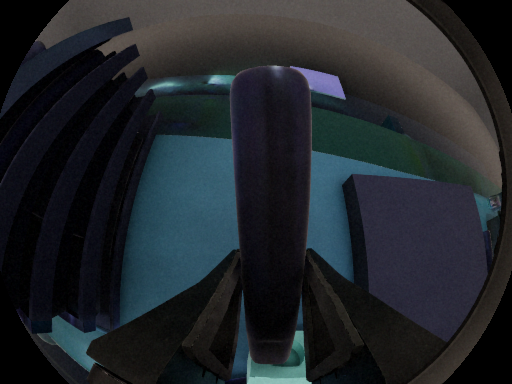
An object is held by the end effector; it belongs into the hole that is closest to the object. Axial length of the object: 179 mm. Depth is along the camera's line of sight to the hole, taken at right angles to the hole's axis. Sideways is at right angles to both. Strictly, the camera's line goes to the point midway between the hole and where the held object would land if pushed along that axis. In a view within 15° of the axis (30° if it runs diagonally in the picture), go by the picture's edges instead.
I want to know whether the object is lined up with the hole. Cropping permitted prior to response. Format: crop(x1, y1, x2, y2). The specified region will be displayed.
crop(160, 204, 340, 384)
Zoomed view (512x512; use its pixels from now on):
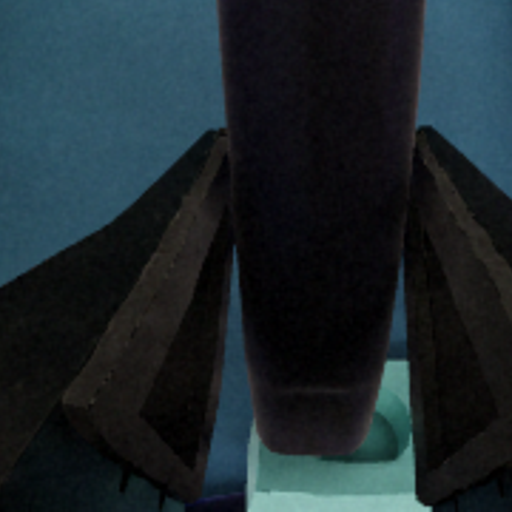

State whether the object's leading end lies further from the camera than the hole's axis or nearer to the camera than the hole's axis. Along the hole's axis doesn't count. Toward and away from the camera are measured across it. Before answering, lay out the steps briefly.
Leading end at (313, 416), hole at (353, 422)
Gap along the axis ≈ 11.3 mm
Pushed straight in, it lands at (306, 434)
Its miss has a component of 26.1 px nearer to the camera
Scale that way ≈ 2.53 px/mm
Offset = 26.1 / 2.53 = 10.3 mm
Final answer: nearer

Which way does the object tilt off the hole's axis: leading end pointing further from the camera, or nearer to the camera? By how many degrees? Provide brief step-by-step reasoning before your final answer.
Leading end at (313, 416)
50 mm back along its center line: (316, 324)
If it were straight, that would be at (351, 307)
The difference has a component of 23.3 px nearer to the camera
At about 3.03 px/mm, that's 23.3 / 3.03 = 7.7 mm
Its tail end leans asin(7.7 / 50) = 9° that way, so its leading end points further from the camera
Final answer: 9° further

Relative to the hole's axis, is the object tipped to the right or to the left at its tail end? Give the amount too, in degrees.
7° left

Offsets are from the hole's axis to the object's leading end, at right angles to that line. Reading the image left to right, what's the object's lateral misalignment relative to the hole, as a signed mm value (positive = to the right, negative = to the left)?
-11.7 mm

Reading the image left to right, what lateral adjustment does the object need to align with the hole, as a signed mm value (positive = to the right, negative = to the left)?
+11.7 mm
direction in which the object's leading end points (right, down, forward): [0.03, 0.97, 0.25]
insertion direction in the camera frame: [-0.13, 0.98, 0.16]
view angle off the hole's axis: 34°
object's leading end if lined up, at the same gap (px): (361, 403)
